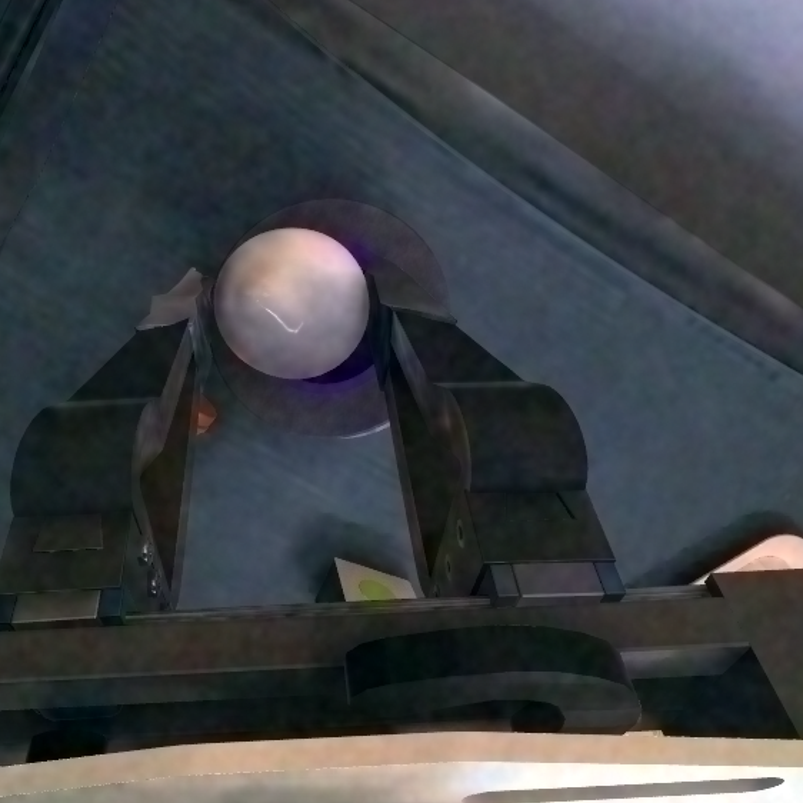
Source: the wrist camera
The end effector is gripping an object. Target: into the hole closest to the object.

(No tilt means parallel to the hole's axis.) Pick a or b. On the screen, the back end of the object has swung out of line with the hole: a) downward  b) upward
a

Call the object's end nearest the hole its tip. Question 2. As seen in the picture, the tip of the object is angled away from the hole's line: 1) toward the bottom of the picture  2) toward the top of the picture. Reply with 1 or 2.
2

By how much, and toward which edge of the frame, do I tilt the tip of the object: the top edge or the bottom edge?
6.6° toward the bottom edge

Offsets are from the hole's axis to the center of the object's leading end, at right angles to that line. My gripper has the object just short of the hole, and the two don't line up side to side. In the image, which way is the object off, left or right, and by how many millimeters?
Left, 4.6 mm

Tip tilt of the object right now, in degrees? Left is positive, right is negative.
-7.6°

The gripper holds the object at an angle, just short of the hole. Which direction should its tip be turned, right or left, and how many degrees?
Left, 7.6 degrees

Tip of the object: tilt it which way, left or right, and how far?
7.6° to the left
